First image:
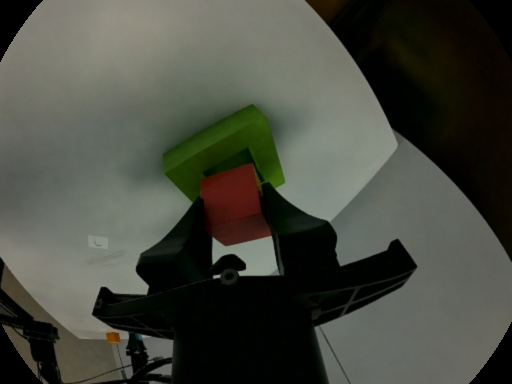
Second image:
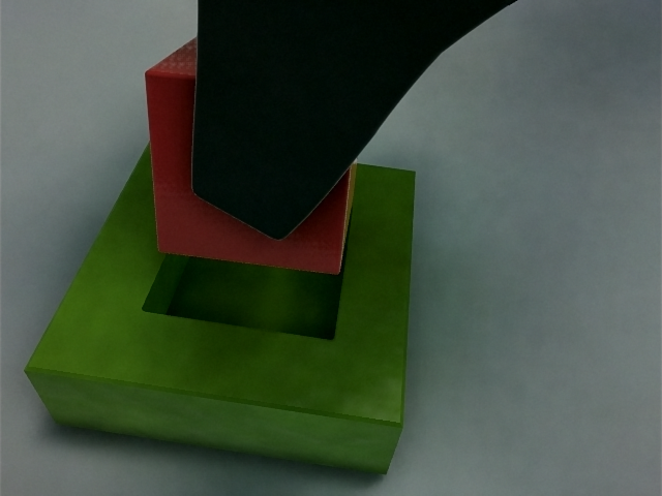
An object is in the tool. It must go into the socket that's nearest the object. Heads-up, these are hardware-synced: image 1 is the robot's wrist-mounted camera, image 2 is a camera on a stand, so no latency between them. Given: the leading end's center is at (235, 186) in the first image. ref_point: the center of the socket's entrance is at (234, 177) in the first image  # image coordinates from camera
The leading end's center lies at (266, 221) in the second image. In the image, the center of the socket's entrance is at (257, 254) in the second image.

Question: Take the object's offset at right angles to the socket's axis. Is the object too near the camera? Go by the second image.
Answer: No
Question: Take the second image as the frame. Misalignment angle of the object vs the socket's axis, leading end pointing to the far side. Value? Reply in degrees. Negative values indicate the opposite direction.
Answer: -16
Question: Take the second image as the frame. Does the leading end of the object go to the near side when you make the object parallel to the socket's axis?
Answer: no
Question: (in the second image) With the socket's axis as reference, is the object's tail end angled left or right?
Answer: right
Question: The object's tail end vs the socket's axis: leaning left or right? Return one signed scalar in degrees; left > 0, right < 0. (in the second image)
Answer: -2
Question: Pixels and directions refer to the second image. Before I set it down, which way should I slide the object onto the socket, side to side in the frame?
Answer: Left
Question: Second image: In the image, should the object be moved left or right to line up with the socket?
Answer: Left
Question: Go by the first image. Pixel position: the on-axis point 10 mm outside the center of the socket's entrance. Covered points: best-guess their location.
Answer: (239, 186)
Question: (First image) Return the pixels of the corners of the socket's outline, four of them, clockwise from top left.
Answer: (198, 174), (250, 145), (265, 180), (222, 204)
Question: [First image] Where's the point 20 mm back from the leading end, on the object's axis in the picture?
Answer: (237, 207)
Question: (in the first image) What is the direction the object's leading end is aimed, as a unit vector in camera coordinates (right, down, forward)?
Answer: [-0.15, -0.81, 0.57]
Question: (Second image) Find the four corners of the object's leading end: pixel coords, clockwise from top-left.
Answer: (209, 178), (353, 194), (339, 276), (157, 253)
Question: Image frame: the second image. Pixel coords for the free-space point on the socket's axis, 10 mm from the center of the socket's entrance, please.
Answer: (256, 226)
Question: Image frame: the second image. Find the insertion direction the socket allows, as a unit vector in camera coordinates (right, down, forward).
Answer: [-0.07, 0.67, 0.74]
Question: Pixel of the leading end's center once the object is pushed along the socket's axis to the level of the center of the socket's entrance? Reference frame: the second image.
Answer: (267, 247)
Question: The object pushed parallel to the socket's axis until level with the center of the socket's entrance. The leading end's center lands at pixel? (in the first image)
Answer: (231, 178)
